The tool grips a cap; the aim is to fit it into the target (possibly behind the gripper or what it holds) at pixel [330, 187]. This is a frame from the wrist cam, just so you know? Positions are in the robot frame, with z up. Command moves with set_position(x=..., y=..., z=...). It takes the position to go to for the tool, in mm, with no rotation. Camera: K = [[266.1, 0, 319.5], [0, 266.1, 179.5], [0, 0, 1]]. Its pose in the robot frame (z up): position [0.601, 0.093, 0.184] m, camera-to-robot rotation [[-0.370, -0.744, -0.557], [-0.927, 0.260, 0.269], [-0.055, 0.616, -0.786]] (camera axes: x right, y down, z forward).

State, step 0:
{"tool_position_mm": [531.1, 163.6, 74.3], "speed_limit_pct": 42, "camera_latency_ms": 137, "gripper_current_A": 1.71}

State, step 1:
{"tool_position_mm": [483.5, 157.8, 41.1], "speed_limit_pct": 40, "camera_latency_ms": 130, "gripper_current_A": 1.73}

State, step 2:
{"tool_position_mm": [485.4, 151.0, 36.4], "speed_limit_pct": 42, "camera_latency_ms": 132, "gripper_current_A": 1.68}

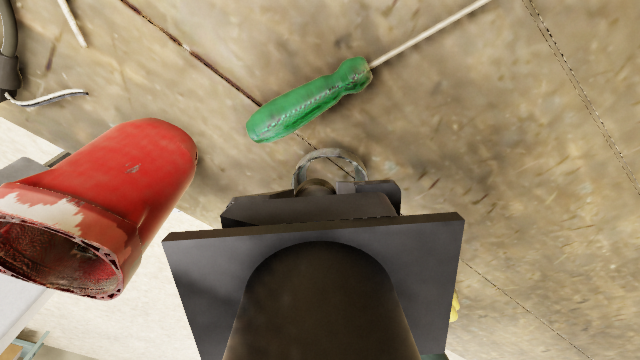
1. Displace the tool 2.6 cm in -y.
set_position(x=485.4, y=125.0, z=36.4)
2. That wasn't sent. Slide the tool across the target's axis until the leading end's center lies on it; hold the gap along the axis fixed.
set_position(x=477.3, y=143.1, z=36.4)
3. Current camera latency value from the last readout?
132 ms
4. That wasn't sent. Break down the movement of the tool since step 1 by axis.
[1.9, -6.8, -4.7]
